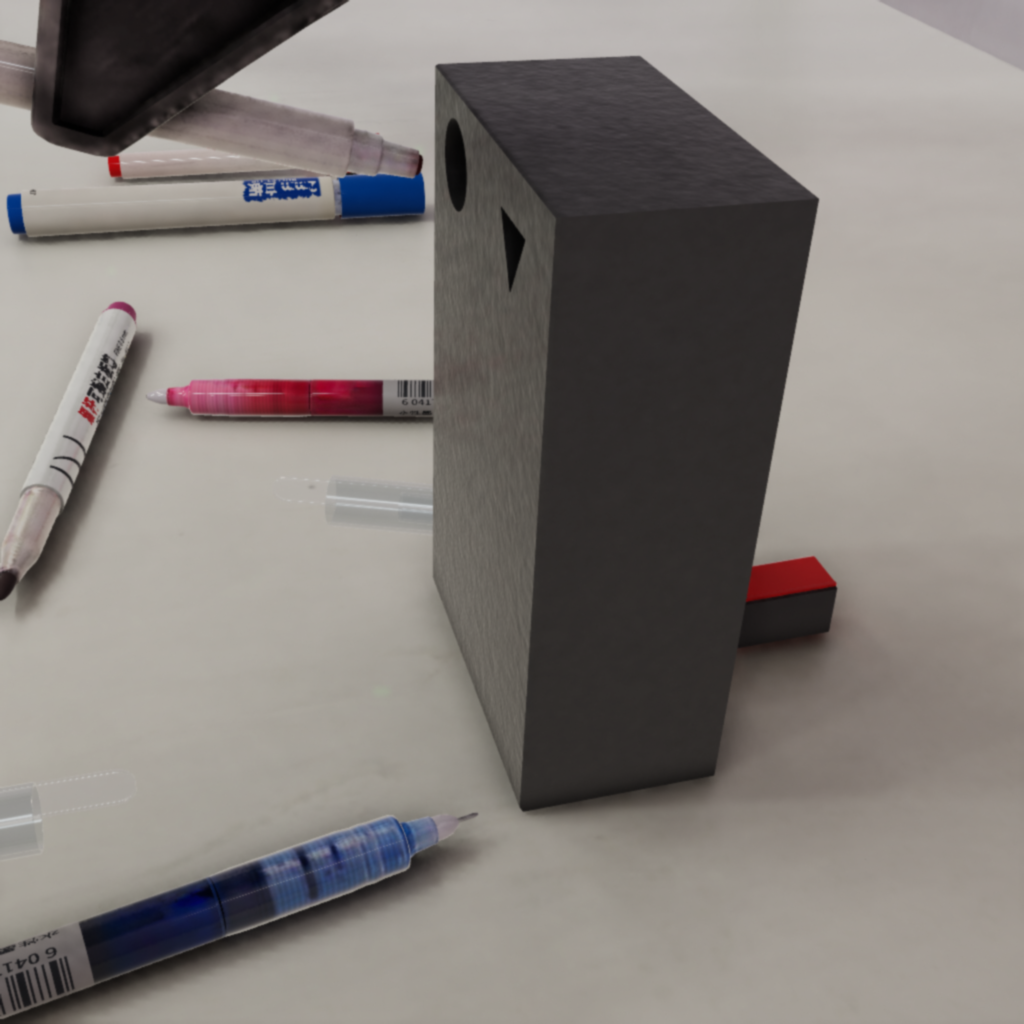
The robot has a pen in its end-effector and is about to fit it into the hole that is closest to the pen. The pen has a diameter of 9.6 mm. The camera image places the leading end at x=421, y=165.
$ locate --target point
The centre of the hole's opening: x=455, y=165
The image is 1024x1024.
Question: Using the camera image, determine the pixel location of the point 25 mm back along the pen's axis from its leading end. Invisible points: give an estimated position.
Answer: x=274, y=132
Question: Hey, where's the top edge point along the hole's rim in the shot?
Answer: x=452, y=118
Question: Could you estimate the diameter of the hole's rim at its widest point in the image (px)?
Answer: 94
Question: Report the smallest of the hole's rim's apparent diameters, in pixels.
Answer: 21
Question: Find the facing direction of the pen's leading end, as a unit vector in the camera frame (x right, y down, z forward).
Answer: [0.95, 0.14, 0.26]
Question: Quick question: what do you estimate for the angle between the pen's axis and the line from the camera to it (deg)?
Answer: 81
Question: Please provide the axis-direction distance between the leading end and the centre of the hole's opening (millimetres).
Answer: 5.8
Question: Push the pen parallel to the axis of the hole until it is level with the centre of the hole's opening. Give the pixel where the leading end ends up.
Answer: x=454, y=163
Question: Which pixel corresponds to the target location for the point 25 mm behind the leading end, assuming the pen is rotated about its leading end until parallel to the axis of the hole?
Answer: x=273, y=174
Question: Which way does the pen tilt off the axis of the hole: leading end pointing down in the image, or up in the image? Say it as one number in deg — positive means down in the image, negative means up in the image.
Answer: 15
